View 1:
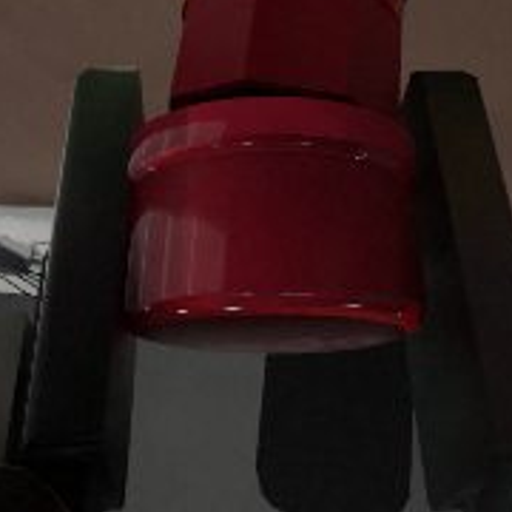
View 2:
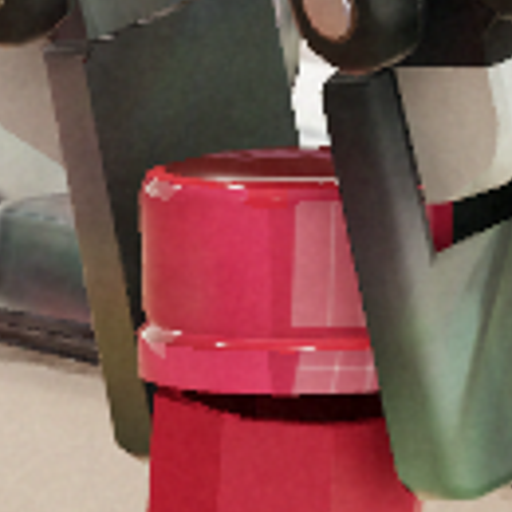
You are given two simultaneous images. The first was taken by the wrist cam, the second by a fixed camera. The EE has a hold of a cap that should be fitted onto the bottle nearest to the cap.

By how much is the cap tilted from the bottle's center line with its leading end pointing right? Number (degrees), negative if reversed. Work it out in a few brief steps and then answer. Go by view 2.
Leading end at (313, 369)
10 mm back along its center line: (310, 251)
If it were straight, that would be at (321, 253)
The difference has a component of 10.5 px left
At about 11.95 px/mm, that's 10.5 / 11.95 = 0.9 mm
Its rear end leans asin(0.9 / 10) = 5° that way, so its leading end points right
Answer: 5
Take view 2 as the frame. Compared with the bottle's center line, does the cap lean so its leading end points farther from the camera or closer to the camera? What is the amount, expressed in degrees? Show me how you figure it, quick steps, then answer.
If it were straight, the cap would be seen about 77° from end-on
It's seen about 82° from end-on
Its rear end leans 82 - 77 = 5° farther from the camera, so its leading end points closer to the camera
Answer: closer, 5°
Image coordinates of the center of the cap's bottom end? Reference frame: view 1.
(269, 156)
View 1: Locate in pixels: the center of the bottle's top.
(278, 133)
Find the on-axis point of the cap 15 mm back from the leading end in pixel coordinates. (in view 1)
(271, 309)
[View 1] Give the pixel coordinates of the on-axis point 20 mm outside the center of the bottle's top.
(254, 341)
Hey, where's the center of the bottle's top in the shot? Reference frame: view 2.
(293, 393)
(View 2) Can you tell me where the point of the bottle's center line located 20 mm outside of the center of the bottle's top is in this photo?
(308, 160)
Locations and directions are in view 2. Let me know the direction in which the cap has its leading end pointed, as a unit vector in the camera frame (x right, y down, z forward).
[0.03, 0.99, 0.13]
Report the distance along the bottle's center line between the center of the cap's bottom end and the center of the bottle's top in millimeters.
2.0 mm
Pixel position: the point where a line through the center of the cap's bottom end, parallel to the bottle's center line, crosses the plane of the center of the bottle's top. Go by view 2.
(311, 392)
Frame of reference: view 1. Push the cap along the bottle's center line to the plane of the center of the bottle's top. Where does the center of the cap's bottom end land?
(271, 138)
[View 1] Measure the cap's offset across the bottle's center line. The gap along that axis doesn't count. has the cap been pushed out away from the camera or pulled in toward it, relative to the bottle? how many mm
pushed out away from the camera, 1.6 mm
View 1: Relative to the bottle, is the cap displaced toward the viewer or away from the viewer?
Away from the viewer
